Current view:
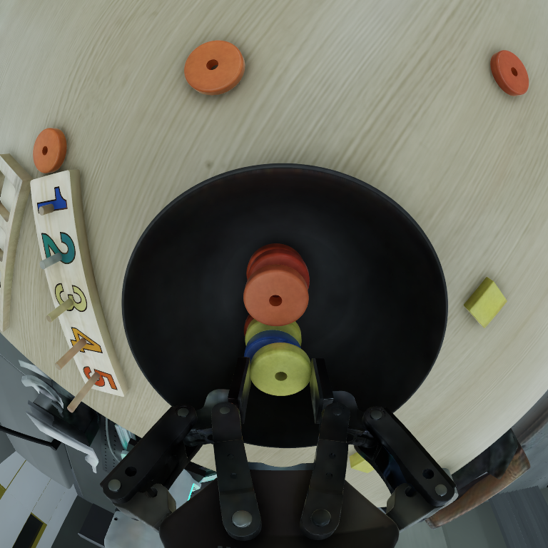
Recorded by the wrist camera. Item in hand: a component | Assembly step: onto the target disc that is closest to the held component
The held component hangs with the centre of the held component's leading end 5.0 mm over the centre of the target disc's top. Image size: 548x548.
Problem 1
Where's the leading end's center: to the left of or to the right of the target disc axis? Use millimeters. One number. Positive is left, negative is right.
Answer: -5

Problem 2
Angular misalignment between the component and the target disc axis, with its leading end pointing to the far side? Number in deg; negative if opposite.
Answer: 1

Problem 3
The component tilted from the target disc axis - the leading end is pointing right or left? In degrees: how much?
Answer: 2 degrees left

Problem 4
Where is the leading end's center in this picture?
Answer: (280, 365)

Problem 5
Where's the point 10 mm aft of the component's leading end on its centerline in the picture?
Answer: (280, 375)

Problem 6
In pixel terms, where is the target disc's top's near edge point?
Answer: (274, 338)

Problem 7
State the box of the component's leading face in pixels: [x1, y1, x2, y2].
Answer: [251, 341, 310, 386]

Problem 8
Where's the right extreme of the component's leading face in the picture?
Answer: (310, 366)

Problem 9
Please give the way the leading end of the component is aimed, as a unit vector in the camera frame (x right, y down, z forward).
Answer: [0.03, -0.35, 0.94]

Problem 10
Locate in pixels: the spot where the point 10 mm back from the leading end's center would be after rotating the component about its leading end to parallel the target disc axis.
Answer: (280, 376)

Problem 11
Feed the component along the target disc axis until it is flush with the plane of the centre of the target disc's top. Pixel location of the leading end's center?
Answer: (281, 360)

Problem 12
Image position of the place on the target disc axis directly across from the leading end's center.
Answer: (272, 366)
